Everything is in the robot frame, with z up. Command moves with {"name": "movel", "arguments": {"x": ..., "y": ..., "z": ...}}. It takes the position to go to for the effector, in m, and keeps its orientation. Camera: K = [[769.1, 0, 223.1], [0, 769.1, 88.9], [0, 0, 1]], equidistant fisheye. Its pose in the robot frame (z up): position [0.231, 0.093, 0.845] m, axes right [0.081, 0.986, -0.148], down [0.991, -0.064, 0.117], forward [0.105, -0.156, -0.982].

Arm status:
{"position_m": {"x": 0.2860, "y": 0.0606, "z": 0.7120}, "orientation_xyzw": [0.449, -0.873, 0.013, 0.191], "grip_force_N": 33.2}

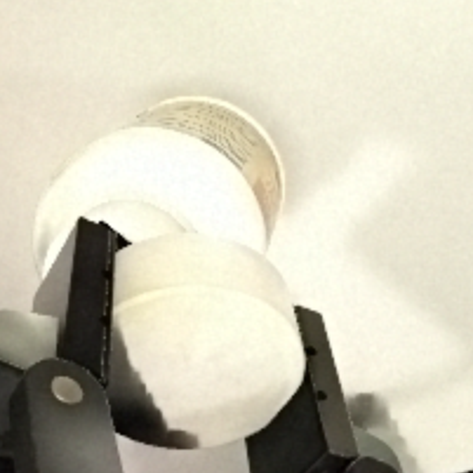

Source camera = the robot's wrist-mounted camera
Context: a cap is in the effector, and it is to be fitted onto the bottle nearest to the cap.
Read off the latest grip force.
33.2 N
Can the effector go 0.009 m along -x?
{"name": "movel", "arguments": {"x": 0.2770, "y": 0.0606, "z": 0.7120}}
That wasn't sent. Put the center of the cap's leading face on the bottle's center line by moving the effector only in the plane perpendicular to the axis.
{"name": "movel", "arguments": {"x": 0.2845, "y": 0.0434, "z": 0.7120}}
